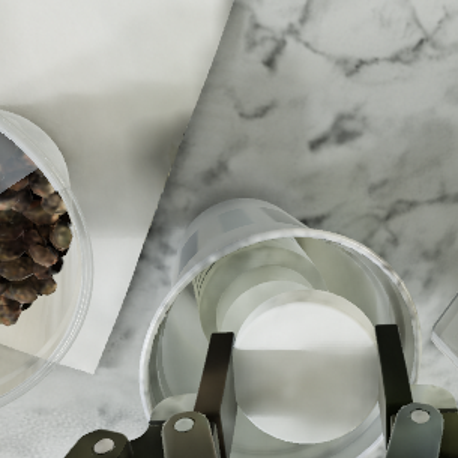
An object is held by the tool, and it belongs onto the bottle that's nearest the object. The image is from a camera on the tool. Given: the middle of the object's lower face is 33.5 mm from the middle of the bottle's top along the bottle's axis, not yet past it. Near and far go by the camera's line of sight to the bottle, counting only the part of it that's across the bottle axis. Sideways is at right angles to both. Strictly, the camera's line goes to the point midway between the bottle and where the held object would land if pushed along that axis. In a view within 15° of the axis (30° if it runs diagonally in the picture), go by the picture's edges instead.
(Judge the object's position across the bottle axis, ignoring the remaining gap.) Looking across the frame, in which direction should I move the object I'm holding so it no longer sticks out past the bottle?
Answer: To the left.
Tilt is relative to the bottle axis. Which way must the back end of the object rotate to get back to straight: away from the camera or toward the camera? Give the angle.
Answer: Away from the camera, 8.8°
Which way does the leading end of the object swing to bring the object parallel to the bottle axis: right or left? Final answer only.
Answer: left
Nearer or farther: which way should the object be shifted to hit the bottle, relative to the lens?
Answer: Farther
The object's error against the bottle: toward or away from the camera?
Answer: Toward
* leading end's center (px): (307, 359)
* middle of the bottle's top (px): (276, 332)
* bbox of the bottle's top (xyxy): [221, 281, 330, 382]
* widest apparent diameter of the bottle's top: 112 px
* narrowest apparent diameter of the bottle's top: 99 px
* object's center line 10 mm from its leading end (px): (306, 372)
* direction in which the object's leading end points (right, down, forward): [0.01, -0.29, 0.96]
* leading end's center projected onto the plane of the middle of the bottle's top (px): (287, 318)
